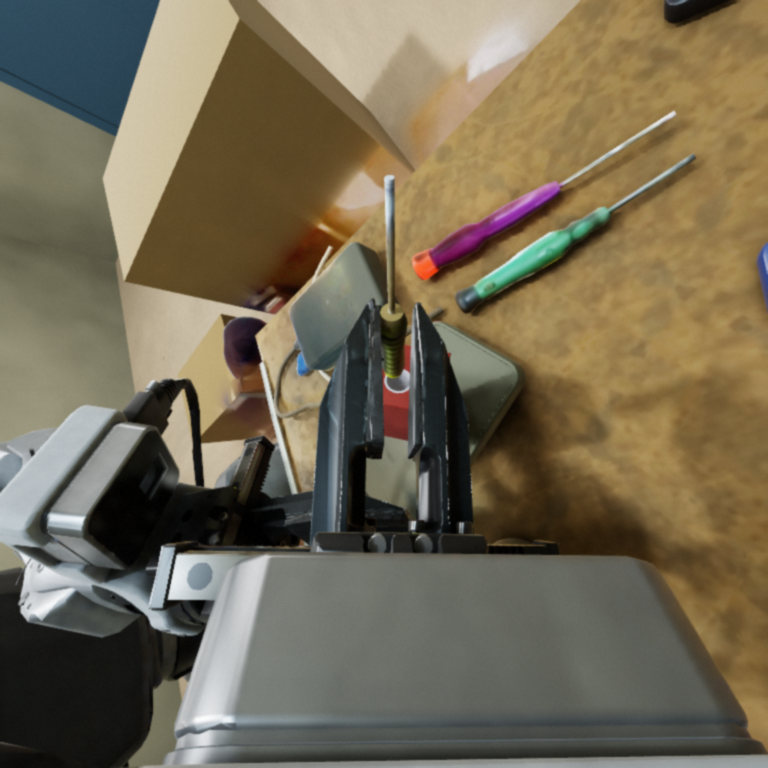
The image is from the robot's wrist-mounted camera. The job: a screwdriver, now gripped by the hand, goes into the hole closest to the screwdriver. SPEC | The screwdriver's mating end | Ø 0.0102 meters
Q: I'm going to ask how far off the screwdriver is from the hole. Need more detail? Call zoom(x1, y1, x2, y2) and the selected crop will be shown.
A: zoom(330, 320, 450, 440)
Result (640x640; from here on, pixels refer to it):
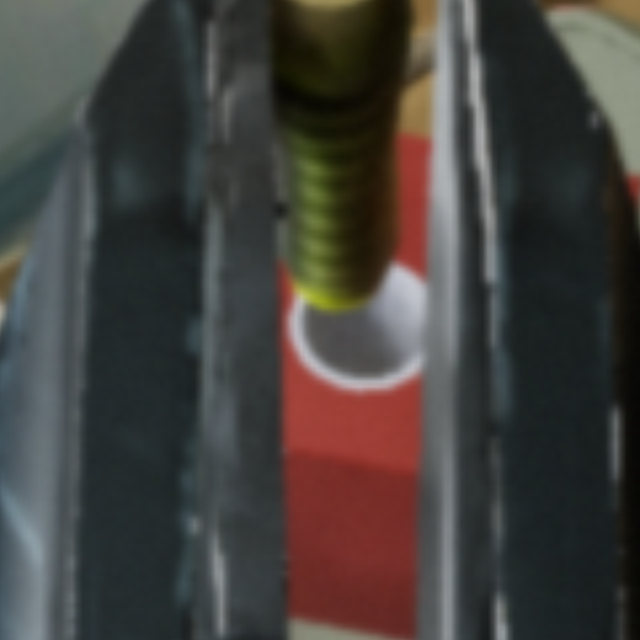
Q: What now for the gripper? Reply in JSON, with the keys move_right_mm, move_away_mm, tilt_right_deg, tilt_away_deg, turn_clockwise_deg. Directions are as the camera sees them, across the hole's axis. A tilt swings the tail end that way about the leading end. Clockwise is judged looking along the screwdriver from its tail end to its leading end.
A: {"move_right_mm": 2.4, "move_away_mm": 3.8, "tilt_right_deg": 1, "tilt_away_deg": 0, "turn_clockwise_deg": 0}
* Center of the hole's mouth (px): (365, 322)
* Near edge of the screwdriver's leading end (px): (337, 313)
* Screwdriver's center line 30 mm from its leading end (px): (332, 53)
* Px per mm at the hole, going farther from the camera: 9.6
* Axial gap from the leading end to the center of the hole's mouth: 16.4 mm
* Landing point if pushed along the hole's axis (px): (337, 358)
